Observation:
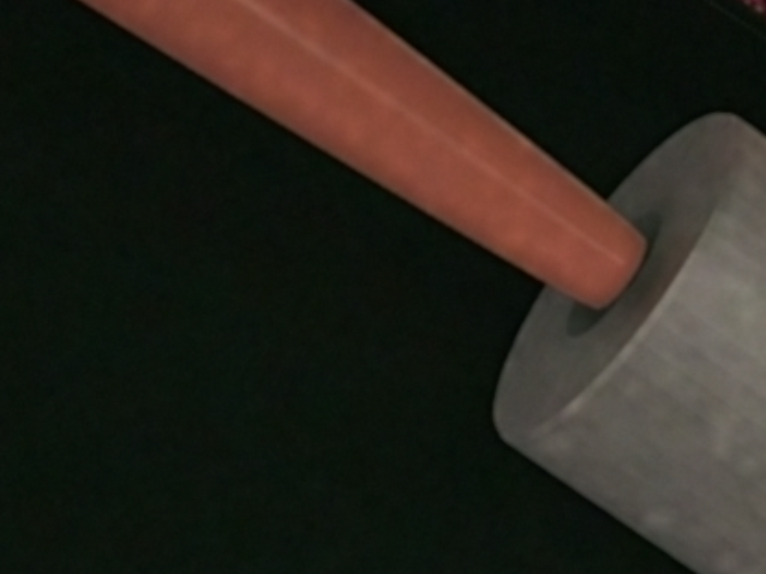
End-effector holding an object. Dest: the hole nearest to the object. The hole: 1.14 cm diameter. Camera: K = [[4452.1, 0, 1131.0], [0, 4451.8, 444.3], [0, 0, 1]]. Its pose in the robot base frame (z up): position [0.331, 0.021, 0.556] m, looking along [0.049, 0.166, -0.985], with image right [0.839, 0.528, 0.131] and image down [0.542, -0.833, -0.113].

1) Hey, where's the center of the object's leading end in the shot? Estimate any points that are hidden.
(630, 280)
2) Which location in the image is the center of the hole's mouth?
(614, 273)
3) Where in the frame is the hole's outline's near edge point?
(631, 285)
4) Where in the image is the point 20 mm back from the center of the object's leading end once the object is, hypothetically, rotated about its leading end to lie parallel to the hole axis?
(405, 120)
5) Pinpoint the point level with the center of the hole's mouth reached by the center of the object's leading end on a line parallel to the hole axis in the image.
(641, 288)
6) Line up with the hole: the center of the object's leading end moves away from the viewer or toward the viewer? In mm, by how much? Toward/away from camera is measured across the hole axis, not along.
8.4 mm away
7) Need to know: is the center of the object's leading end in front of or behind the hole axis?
In front
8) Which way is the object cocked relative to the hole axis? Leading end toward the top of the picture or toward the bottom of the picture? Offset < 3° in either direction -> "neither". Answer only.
neither
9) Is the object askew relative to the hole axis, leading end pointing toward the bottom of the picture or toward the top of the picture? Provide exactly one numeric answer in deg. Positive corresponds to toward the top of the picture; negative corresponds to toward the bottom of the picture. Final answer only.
1
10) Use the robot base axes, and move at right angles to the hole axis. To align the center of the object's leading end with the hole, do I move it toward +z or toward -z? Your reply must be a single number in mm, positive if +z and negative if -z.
-7.9
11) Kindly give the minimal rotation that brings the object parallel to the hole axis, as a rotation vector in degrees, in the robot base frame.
[0, 1, 0]
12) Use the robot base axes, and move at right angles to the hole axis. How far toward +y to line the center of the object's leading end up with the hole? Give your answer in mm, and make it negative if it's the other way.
0.9
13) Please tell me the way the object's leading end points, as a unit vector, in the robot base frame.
[0.95, 0.01, -0.32]
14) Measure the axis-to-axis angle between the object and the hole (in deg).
1
